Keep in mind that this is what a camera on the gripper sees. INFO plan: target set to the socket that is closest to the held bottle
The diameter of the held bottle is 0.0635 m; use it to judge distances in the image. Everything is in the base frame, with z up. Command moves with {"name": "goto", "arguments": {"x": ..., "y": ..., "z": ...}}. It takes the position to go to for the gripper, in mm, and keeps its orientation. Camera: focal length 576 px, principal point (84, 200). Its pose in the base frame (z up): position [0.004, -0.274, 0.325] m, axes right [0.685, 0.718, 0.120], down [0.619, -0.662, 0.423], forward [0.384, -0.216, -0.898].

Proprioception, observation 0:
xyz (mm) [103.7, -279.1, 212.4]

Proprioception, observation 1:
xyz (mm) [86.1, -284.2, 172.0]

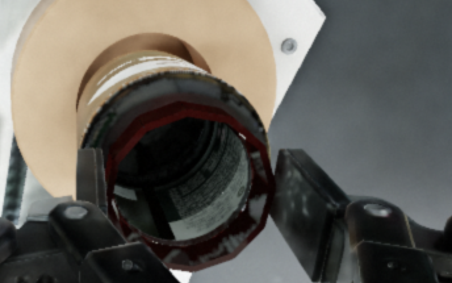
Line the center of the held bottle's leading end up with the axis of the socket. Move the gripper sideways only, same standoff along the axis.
{"name": "goto", "arguments": {"x": 84.5, "y": -279.2, "z": 172.0}}

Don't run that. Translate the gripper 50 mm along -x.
{"name": "goto", "arguments": {"x": 36.1, "y": -284.2, "z": 172.0}}
